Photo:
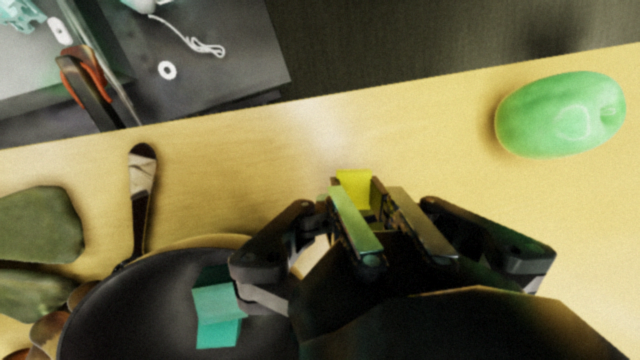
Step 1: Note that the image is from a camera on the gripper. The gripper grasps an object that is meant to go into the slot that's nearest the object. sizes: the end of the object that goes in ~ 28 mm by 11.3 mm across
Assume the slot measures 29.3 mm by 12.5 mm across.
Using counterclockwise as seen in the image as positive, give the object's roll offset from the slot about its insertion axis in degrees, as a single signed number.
-11
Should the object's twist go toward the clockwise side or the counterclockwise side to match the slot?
counterclockwise
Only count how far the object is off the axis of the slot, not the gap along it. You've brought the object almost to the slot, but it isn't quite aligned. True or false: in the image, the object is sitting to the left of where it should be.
True
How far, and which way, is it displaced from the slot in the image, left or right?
16.3 mm left
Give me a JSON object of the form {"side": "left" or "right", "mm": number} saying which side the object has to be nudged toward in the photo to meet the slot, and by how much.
{"side": "right", "mm": 16.3}
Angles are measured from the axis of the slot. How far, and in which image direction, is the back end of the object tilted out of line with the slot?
9° to the right
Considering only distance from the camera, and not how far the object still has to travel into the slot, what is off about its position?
It is too close to the camera
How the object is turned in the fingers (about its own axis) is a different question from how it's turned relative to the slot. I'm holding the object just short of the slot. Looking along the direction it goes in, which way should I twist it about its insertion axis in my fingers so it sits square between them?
Counterclockwise
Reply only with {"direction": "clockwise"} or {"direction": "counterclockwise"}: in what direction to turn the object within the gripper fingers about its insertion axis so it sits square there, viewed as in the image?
{"direction": "counterclockwise"}
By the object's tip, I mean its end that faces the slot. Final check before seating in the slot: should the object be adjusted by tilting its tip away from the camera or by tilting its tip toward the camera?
It should be adjusted by tilting its tip 5° away from the camera.
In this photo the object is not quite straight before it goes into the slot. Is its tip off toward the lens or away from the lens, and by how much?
Toward the lens, 5°
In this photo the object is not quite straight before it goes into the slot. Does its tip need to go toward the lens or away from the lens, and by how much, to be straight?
Away from the lens, 5°
